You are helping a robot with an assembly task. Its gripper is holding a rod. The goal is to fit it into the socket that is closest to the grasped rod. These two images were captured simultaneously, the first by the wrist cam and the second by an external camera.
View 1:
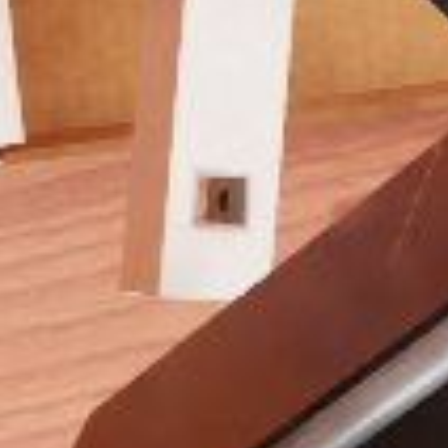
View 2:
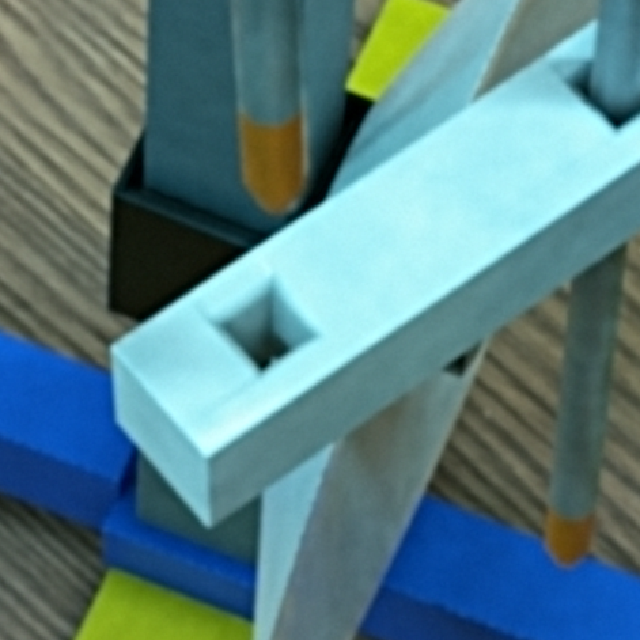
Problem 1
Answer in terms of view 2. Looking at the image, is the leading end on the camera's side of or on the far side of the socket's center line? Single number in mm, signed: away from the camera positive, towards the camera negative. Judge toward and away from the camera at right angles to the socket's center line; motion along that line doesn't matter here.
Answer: -3.1

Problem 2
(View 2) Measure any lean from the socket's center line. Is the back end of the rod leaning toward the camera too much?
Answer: No

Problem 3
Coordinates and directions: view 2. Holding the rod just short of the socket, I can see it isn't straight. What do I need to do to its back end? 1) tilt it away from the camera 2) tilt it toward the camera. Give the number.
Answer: 2

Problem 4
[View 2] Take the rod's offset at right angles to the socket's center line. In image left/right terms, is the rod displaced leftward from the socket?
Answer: No

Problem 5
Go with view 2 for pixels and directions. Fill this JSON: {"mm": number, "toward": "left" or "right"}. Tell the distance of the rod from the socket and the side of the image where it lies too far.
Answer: {"mm": 0.8, "toward": "right"}

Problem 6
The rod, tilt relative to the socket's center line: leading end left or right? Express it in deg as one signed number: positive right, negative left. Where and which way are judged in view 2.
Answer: 2
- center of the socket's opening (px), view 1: (221, 199)
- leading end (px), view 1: (341, 217)
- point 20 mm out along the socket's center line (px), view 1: (289, 202)
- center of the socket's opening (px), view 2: (266, 326)
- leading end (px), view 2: (277, 203)
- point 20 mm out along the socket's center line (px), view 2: (266, 216)
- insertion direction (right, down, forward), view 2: [0.00, 0.45, 0.89]
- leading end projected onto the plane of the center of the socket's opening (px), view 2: (276, 358)
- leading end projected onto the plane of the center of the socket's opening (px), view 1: (244, 211)

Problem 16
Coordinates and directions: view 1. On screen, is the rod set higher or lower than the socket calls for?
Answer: lower

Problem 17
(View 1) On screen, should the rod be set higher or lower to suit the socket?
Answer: higher
